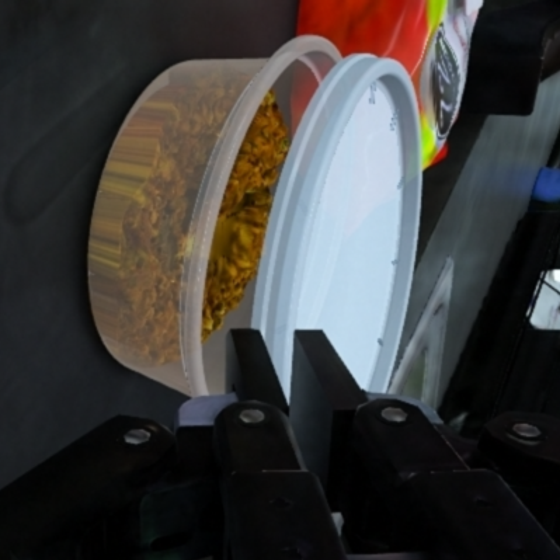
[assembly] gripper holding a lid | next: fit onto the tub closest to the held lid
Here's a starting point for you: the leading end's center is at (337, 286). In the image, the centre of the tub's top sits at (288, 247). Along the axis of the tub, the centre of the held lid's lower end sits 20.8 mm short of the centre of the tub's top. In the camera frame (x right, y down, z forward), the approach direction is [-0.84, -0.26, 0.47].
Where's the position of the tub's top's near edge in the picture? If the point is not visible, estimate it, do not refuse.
(209, 224)
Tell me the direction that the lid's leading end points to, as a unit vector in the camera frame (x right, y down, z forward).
[-0.85, -0.18, 0.49]
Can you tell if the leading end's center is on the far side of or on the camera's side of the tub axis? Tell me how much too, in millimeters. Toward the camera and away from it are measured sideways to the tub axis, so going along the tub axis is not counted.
13.6 mm to the camera's side
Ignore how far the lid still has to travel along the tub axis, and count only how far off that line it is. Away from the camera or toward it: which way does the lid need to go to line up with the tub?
away
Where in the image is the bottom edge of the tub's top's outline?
(240, 433)
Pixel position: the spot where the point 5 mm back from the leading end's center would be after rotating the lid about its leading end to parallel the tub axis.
(354, 291)
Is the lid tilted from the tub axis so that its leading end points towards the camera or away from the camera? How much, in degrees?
1 degree away
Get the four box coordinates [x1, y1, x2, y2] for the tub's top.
[194, 38, 357, 434]
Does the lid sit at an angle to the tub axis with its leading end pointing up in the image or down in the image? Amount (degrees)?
5 degrees down
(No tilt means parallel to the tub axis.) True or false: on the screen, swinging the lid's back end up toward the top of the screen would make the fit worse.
True
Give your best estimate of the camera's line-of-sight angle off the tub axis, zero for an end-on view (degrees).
71
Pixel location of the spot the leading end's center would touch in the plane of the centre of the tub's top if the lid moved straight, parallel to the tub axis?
(266, 269)
